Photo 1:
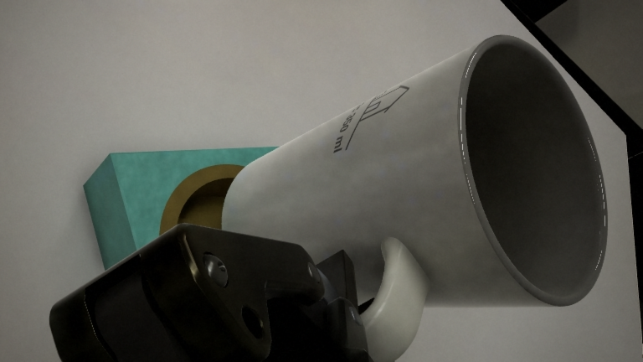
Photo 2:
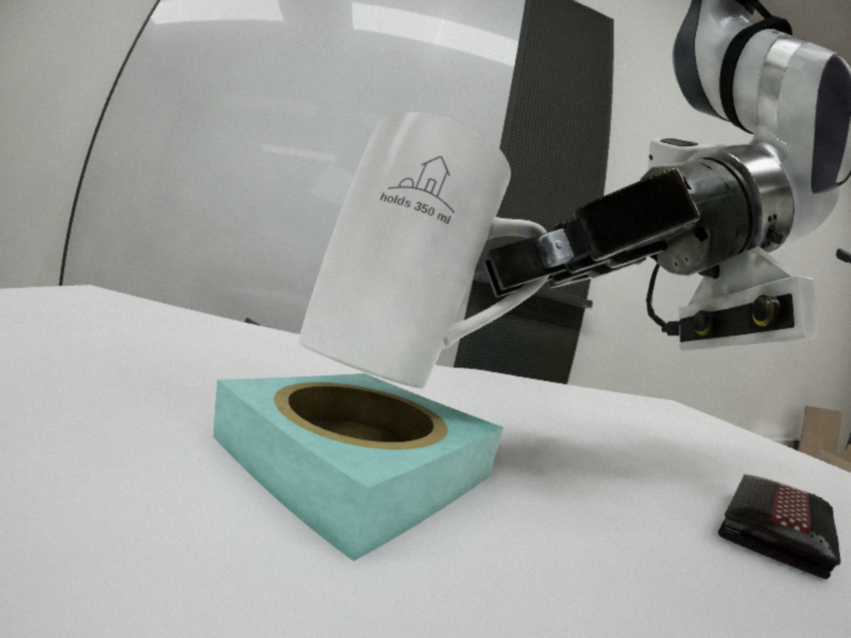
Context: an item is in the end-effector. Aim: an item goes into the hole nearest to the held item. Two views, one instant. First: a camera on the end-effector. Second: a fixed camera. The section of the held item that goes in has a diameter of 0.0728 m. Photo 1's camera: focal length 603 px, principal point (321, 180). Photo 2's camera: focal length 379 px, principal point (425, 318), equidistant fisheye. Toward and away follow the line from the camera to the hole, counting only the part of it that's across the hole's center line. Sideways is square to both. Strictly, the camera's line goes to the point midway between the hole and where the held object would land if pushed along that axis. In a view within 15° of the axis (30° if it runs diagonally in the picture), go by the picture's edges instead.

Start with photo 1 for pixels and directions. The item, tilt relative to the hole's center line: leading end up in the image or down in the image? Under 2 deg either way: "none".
Up

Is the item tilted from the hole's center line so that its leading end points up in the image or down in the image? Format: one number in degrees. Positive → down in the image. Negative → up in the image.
-11.6

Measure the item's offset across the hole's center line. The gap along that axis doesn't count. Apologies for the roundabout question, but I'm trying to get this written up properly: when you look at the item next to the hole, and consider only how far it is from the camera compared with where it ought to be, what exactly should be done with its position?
Move it closer to the camera
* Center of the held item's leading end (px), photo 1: (285, 230)
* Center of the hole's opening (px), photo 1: (250, 251)
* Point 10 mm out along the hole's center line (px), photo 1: (262, 244)
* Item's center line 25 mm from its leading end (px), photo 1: (322, 221)
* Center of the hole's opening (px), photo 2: (361, 410)
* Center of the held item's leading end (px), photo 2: (361, 366)
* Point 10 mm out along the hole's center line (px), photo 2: (364, 392)
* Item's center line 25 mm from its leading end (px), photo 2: (377, 320)
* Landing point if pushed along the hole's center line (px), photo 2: (353, 406)
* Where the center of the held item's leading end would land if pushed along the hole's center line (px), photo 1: (258, 248)

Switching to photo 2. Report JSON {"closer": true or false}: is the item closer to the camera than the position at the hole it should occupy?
{"closer": false}

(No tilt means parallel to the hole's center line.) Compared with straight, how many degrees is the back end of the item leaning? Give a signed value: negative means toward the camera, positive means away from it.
+9.1°

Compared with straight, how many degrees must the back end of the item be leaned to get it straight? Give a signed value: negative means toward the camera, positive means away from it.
-9.1°
